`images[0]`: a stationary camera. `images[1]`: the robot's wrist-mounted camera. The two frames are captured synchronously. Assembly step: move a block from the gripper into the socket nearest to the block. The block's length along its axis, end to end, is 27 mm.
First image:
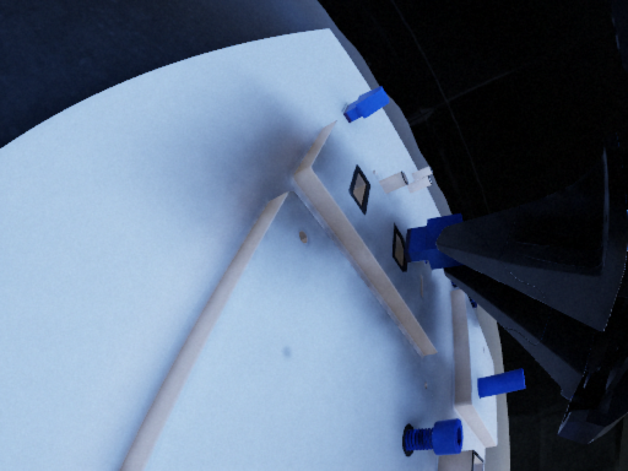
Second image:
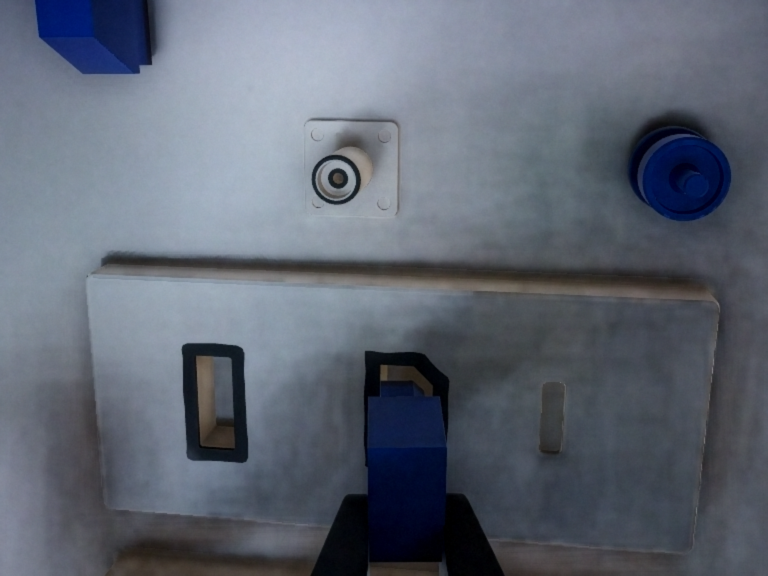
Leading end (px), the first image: [407, 247]
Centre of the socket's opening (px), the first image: [400, 249]
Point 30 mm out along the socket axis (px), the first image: [460, 228]
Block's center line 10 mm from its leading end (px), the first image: [428, 243]
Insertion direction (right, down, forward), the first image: [-0.79, 0.32, 0.52]
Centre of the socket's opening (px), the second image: [405, 412]
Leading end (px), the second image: [401, 421]
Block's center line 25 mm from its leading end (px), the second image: [405, 500]
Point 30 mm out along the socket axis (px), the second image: [384, 488]
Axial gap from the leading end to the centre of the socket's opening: 3.9 mm
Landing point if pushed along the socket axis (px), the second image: [404, 412]
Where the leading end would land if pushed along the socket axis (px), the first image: [400, 249]

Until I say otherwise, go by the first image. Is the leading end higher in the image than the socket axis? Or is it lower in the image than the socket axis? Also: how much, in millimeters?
Higher, 0.1 mm

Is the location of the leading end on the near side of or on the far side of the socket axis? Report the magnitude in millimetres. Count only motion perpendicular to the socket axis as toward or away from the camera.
Near side, 0.3 mm

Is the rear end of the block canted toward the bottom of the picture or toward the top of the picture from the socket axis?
Down

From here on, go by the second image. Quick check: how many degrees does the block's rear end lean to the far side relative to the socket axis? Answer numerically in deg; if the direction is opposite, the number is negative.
4

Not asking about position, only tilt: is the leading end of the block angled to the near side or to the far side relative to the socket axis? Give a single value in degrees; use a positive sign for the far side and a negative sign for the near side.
-4
